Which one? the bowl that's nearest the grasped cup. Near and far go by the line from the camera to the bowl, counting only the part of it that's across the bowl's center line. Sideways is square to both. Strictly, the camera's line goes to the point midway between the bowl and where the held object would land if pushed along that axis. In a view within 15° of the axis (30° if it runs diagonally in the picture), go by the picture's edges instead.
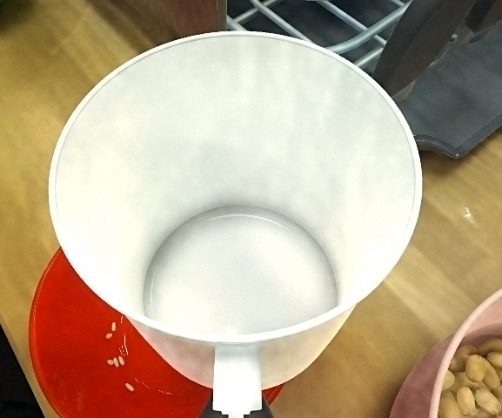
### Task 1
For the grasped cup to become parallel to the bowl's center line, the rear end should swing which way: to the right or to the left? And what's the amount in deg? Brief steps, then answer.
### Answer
Bottom at (239, 291)
50 mm back along its center line: (235, 225)
If it were straight, that would be at (232, 226)
The difference has a component of 3.5 px to the right
At about 3.88 px/mm, that's 3.5 / 3.88 = 0.9 mm
Its rear end leans asin(0.9 / 50) = 1° that way, so its bottom points to the left
Answer: left, 1°

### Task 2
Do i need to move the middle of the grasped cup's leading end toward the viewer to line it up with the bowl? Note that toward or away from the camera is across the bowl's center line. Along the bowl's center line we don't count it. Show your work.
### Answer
Bottom at (239, 291), bowl at (165, 307)
Gap along the axis ≈ 27.4 mm
Pushed straight in, it lands at (241, 314)
Its miss has a component of 33.3 px toward the viewer
Scale that way ≈ 2.4 px/mm
Offset = 33.3 / 2.4 = 13.9 mm
Answer: no
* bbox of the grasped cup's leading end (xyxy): [146, 210, 334, 390]
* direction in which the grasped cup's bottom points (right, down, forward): [0.05, 0.49, 0.87]
